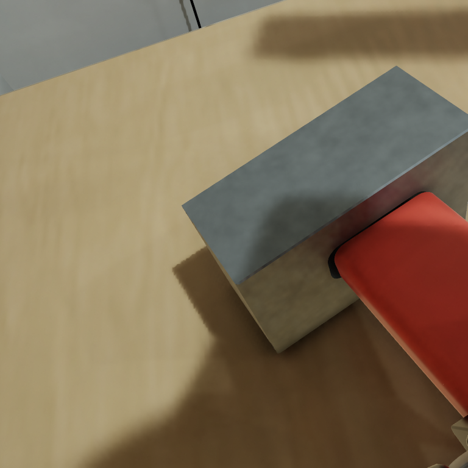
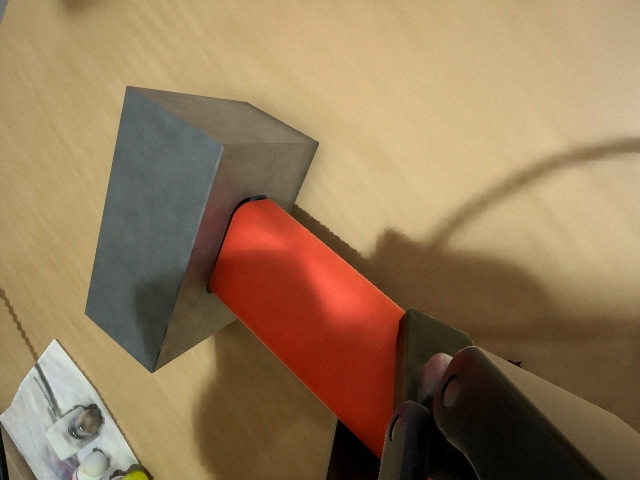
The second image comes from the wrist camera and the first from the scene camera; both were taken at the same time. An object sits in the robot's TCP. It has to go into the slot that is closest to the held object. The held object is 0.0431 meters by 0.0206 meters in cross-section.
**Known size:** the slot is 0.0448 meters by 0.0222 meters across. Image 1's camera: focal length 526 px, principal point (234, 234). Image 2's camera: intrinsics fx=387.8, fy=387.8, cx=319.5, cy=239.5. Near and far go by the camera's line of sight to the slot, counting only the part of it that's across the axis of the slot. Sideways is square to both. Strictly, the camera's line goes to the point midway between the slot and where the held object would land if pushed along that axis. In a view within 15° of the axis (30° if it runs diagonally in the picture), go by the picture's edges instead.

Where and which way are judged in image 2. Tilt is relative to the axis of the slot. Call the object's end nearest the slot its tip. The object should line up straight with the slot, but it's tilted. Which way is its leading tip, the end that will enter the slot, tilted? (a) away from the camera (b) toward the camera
a

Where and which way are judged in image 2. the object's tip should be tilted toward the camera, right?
yes

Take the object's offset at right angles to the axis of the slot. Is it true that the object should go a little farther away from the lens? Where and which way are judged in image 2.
Yes

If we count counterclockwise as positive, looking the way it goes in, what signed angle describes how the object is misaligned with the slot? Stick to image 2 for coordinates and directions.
3°

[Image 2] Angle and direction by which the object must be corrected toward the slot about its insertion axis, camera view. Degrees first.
3° clockwise

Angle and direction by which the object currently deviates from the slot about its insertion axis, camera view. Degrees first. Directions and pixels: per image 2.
3° counterclockwise

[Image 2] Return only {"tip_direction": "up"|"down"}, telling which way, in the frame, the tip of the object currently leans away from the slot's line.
{"tip_direction": "up"}

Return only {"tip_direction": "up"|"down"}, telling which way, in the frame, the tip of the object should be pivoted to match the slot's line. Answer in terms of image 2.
{"tip_direction": "down"}
